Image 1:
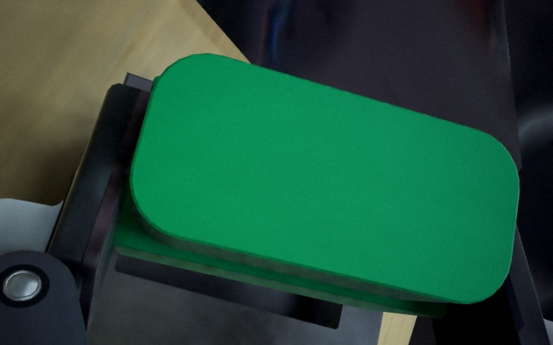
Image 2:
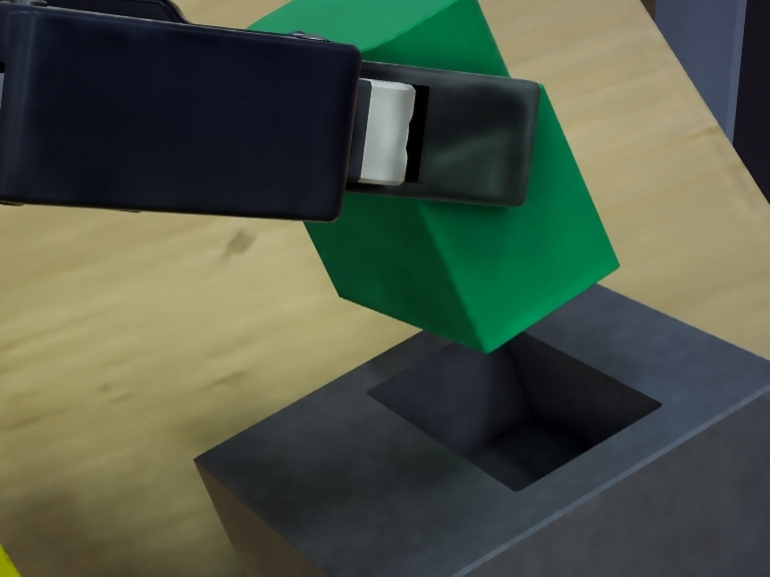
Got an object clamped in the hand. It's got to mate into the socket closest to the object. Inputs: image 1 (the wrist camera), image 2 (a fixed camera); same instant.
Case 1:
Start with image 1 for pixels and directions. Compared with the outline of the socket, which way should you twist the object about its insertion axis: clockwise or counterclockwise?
Twist it clockwise.
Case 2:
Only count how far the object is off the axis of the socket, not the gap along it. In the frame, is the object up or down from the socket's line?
It's up from the line in the frame.
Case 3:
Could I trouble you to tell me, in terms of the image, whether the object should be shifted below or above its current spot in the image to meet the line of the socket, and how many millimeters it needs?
Below, 3 mm
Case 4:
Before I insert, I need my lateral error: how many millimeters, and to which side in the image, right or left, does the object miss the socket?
2 mm, left
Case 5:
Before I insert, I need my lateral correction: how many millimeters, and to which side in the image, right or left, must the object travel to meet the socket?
2 mm, right
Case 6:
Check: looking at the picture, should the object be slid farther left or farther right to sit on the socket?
Farther right
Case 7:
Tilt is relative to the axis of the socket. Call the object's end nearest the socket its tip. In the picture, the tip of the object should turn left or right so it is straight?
left
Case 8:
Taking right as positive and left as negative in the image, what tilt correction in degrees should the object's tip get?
-4.2°
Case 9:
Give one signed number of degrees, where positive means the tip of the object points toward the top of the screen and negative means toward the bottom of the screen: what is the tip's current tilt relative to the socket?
1.8
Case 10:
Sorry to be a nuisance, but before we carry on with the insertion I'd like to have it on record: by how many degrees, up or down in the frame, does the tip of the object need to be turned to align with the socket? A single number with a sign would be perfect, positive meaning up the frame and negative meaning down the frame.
-1.8°
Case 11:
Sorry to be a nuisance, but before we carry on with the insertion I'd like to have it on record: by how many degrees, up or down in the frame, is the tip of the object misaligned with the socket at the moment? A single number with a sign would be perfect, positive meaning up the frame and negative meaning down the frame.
+1.8°
